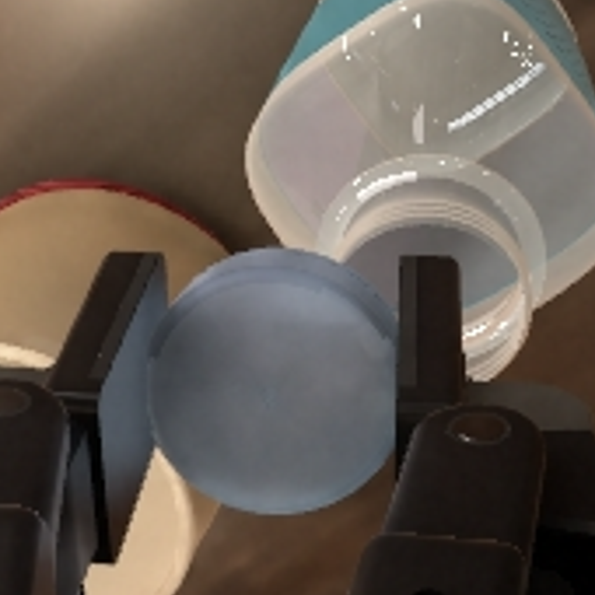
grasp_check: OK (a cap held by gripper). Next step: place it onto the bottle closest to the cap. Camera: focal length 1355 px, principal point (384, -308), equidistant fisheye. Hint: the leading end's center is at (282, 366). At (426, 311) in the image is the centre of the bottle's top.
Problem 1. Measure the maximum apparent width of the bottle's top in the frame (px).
210 px

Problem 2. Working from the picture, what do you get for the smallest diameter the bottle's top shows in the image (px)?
181 px

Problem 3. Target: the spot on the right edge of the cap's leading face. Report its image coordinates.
(406, 388)

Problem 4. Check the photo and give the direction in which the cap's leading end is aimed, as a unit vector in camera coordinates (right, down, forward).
[0.00, 0.27, 0.96]

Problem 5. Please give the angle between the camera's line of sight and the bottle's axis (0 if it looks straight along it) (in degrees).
25°

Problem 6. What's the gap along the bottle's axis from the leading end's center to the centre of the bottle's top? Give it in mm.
8.5 mm

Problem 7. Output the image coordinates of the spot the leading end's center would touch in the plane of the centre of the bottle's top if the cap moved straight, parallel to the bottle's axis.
(290, 336)

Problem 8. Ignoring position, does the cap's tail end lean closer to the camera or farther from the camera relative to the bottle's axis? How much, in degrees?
closer, 15°

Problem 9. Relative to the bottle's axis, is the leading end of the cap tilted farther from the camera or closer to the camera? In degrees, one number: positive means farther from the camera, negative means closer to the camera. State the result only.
15

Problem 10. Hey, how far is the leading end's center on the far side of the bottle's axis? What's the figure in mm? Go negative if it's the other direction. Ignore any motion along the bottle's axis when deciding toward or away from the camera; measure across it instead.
7.2

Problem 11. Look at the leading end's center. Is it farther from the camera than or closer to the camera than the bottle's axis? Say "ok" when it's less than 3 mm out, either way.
farther

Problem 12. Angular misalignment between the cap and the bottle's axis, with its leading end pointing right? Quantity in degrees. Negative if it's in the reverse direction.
-1
